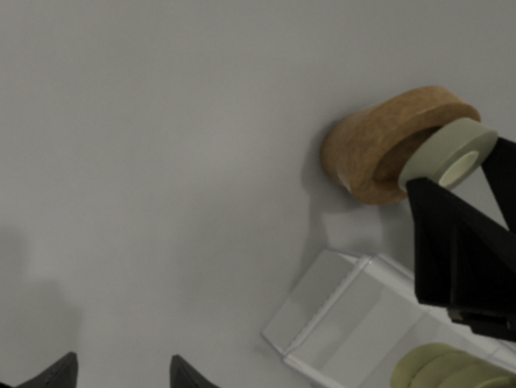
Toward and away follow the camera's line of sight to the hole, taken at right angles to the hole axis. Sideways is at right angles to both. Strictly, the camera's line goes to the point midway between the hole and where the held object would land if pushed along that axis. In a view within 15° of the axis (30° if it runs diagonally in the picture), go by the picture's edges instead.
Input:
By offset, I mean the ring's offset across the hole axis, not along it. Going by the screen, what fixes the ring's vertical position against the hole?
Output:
Bring it lower

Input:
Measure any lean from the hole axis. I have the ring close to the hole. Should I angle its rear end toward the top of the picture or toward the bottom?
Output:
Bottom

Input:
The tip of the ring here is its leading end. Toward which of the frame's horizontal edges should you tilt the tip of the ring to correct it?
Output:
Toward the top edge

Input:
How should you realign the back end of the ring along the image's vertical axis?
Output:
Tilt it down

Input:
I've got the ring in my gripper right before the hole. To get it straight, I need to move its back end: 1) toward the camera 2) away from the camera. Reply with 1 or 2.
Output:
1

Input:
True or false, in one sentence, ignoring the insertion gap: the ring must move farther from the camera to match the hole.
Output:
True, it must move farther from the camera.
